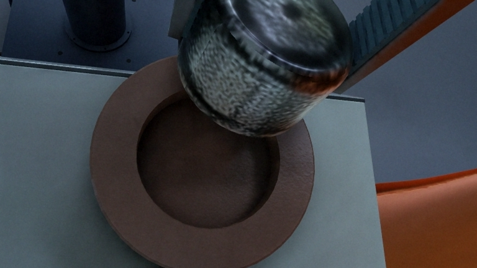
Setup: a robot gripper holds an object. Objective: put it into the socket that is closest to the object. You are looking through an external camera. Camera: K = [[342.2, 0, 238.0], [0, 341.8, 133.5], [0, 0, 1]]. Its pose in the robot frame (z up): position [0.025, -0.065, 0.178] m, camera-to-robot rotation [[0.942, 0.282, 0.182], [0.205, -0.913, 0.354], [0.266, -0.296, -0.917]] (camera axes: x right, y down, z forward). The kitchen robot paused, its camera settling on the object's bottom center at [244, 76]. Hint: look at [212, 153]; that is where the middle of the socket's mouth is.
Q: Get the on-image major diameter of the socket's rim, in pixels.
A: 146

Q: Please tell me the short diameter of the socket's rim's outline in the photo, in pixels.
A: 139

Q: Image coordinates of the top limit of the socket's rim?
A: [213, 86]

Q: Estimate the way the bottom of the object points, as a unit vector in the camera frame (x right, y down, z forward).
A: [-0.41, 0.46, 0.79]

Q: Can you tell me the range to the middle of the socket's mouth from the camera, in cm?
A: 15.3 cm

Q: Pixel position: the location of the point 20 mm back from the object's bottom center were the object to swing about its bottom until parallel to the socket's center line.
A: [258, 54]

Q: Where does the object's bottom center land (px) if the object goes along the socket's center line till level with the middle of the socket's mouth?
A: [239, 84]

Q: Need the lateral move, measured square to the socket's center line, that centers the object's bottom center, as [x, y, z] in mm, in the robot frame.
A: [-4.8, -37.1, 0.0]

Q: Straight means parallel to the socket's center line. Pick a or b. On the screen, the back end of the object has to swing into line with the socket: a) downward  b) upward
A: a

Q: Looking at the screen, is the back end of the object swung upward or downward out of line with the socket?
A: upward

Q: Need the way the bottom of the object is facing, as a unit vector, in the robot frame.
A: [-0.12, -0.22, -0.97]

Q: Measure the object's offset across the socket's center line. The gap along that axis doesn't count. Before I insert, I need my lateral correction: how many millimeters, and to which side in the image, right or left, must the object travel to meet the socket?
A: 12.6 mm, left

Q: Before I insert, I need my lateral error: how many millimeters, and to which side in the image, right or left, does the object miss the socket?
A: 12.6 mm, right

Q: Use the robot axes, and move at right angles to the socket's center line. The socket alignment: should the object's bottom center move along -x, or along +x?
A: -x

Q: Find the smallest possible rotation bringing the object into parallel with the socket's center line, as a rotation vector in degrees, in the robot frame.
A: [13, -7, 0]

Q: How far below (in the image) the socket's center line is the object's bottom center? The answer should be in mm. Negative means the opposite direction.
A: -35.2

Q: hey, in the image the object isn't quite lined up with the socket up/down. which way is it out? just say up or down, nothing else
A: up

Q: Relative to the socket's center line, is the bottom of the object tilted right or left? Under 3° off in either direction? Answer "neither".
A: Left
